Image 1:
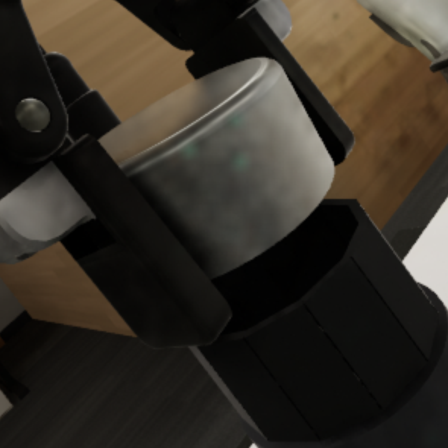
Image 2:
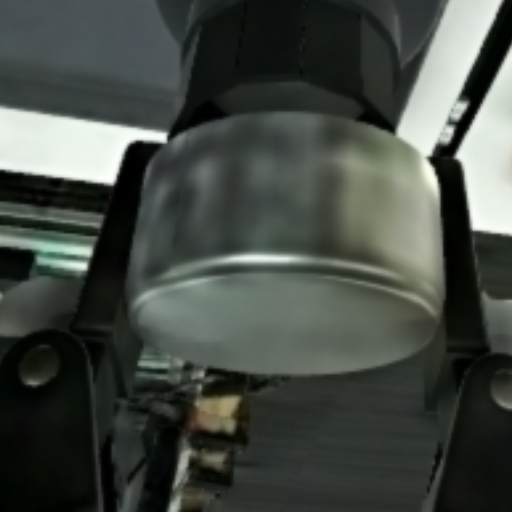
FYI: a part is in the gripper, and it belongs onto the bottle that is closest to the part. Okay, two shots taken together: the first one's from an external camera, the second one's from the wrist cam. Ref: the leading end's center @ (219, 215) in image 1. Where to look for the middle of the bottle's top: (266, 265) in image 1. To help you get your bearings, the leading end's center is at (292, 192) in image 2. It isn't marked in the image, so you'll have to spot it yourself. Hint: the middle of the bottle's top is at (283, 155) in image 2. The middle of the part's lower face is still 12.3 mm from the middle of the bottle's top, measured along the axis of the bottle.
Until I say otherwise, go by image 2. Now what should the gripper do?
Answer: Tilt the part's tail end 9 degrees nearer to the camera, pivoting on its leading end. Move the part 2 mm to the left and 5 mm further from the camera. Then guide it straight on.
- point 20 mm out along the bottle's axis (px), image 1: (206, 185)
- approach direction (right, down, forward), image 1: [0.60, 0.80, 0.05]
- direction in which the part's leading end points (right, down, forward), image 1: [0.51, 0.85, 0.16]
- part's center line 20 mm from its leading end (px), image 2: (287, 306)
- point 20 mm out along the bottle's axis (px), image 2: (276, 246)
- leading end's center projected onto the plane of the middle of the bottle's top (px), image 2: (296, 138)
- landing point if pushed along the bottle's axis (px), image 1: (254, 262)
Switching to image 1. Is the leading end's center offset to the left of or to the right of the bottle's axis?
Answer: left
